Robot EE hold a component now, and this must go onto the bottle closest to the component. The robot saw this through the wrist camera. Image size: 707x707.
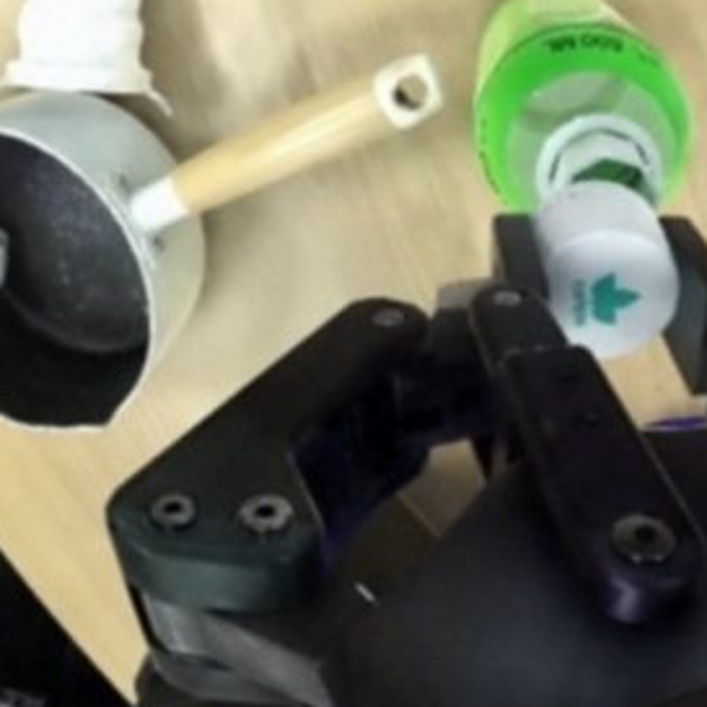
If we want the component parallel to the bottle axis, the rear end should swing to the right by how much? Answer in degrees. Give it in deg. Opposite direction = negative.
-1

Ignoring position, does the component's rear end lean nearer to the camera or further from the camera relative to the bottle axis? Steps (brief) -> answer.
Leading end at (590, 243)
20 mm back along its center line: (605, 298)
If it were straight, that would be at (600, 285)
The difference has a component of 14.2 px further from the camera
At about 4.71 px/mm, that's 14.2 / 4.71 = 3.0 mm
Its rear end leans asin(3.0 / 20) = 9° that way, so its leading end points nearer to the camera
Answer: further

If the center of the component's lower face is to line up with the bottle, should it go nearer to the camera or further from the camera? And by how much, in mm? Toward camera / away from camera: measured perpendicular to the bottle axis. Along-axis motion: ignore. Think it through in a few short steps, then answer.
Leading end at (590, 243), bottle at (608, 202)
Gap along the axis ≈ 17.7 mm
Pushed straight on, it lands at (582, 213)
Its miss has a component of 2.6 px further from the camera
Scale that way ≈ 4.05 px/mm
Offset = 2.6 / 4.05 = 0.6 mm
Answer: nearer, 0.6 mm
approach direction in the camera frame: [0.04, -0.40, 0.92]
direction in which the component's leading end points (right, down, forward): [-0.01, -0.52, 0.85]
